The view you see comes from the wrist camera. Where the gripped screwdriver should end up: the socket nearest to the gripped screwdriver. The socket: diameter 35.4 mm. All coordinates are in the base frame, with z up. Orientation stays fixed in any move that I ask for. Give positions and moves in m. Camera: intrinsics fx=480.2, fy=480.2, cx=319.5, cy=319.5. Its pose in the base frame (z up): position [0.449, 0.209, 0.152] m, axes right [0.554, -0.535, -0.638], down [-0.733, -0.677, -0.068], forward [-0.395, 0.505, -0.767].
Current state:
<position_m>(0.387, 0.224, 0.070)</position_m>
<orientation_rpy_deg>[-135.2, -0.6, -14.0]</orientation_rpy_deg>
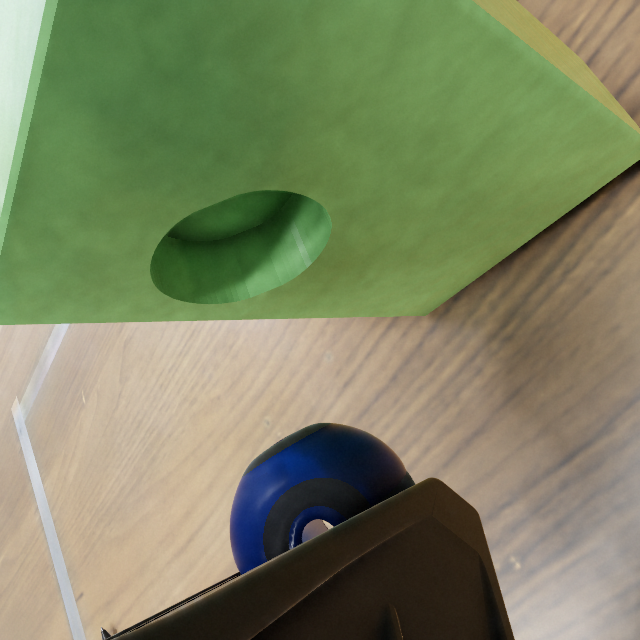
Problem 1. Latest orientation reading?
[-135.2, -0.6, -14.0]
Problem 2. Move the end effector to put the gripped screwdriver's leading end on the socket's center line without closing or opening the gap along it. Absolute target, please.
(0.397, 0.221, 0.074)
